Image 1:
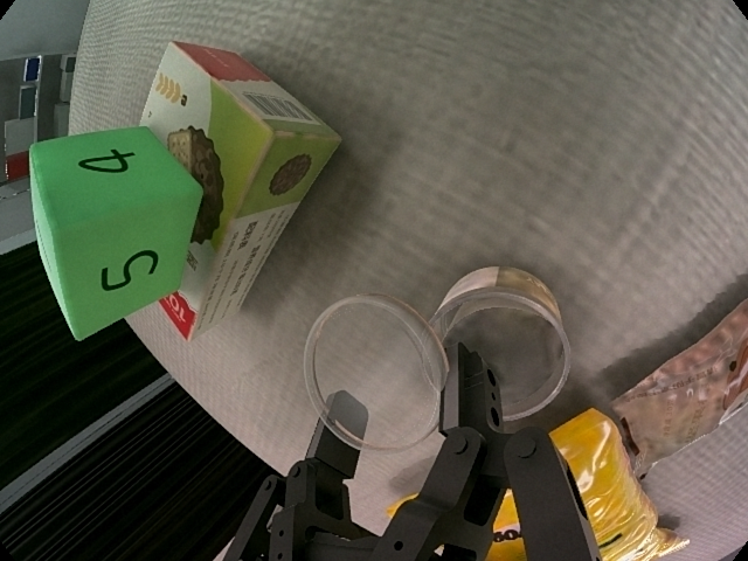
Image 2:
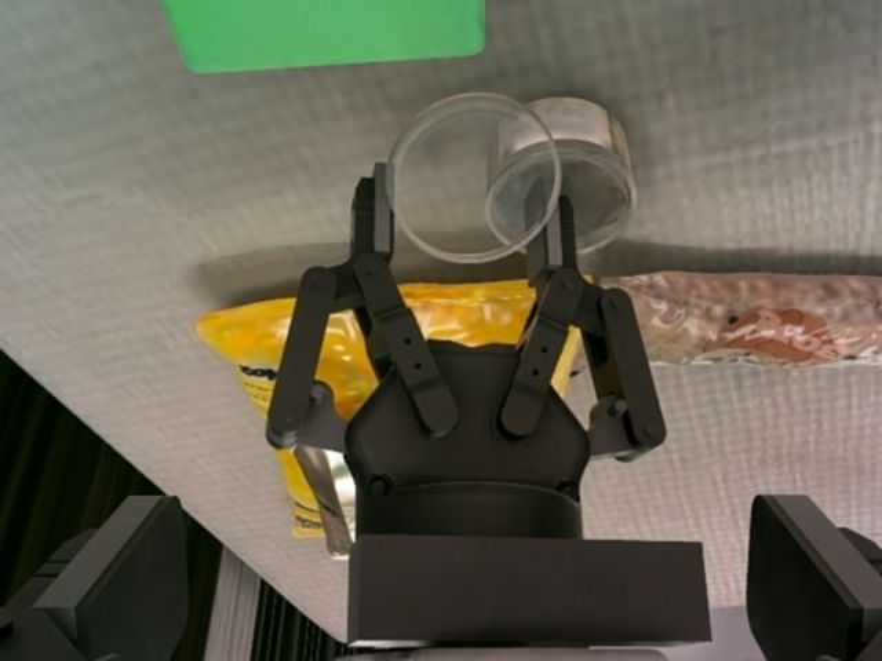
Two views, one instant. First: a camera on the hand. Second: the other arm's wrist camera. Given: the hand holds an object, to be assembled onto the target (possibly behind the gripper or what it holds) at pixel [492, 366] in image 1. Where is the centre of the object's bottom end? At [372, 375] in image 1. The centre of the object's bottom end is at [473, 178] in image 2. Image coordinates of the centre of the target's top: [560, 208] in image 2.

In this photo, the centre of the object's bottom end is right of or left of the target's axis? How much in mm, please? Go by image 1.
Left, 40 mm
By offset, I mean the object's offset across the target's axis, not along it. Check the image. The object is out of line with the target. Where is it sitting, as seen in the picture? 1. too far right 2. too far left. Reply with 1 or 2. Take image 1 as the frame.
2
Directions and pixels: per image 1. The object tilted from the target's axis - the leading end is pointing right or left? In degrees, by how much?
Right, 14.3°
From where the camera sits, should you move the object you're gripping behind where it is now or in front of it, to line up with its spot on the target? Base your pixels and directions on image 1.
In front
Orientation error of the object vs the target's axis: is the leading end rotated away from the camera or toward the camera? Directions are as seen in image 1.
Away
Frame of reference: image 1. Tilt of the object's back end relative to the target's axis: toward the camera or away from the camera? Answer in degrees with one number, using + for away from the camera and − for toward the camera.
-17.4
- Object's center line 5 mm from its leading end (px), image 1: [365, 378]
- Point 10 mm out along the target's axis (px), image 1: [489, 383]
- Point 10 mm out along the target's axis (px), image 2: [562, 227]
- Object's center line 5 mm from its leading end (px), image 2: [475, 183]
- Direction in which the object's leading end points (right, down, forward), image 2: [-0.13, -0.51, 0.85]
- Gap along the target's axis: 12 mm
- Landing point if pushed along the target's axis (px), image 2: [472, 155]
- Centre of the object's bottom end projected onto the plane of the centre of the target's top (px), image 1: [385, 358]
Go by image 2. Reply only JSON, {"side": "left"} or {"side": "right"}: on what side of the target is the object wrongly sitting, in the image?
{"side": "left"}
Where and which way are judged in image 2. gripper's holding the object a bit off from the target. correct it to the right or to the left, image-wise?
to the right
